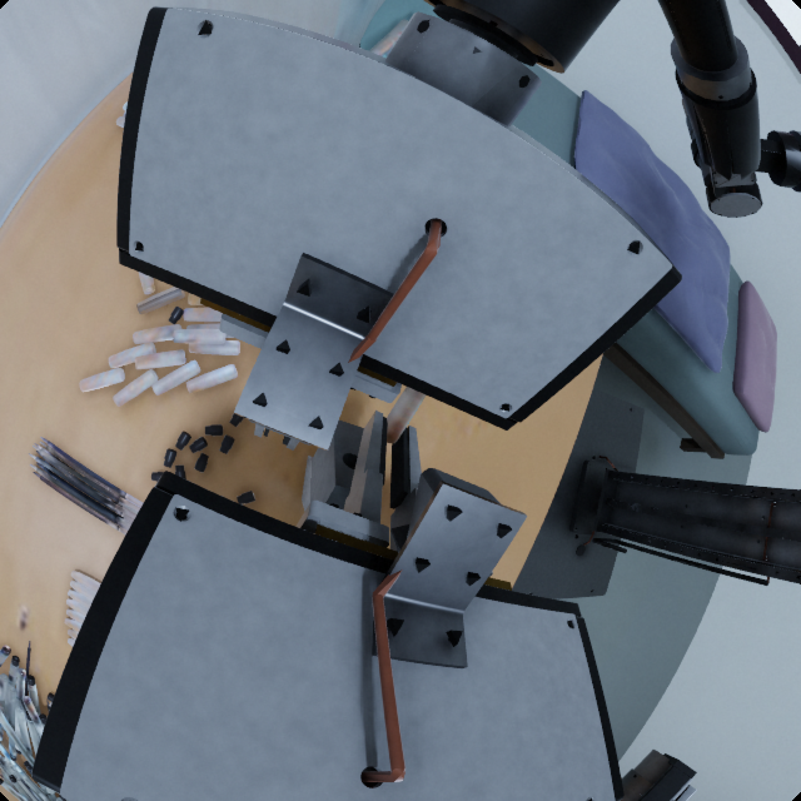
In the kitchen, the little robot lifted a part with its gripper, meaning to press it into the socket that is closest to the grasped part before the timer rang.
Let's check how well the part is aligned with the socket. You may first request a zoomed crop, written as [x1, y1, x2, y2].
[310, 380, 460, 530]
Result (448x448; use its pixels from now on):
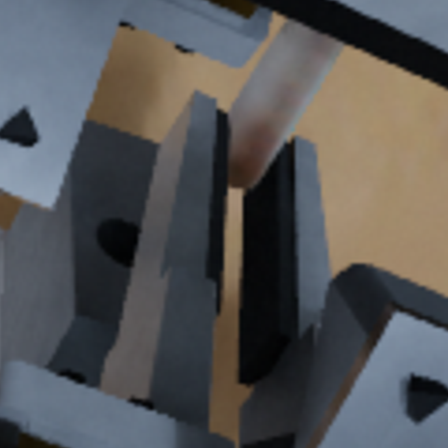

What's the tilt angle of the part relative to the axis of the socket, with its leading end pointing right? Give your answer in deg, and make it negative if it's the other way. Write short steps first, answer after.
Leading end at x=226, y=174
20 mm back along its center line: x=287, y=77
If it were straight, that would be at x=283, y=81
The difference has a component of 2.2 px right
At about 6.24 px/mm, that's 2.2 / 6.24 = 0.4 mm
Its back end leans asin(0.4 / 20) = 1° that way, so its leading end points left
Final answer: -1
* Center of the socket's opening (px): x=127, y=244
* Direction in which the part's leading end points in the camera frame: [-0.51, 0.81, 0.29]
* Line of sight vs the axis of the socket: 55°
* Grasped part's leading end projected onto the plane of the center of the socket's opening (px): x=169, y=268
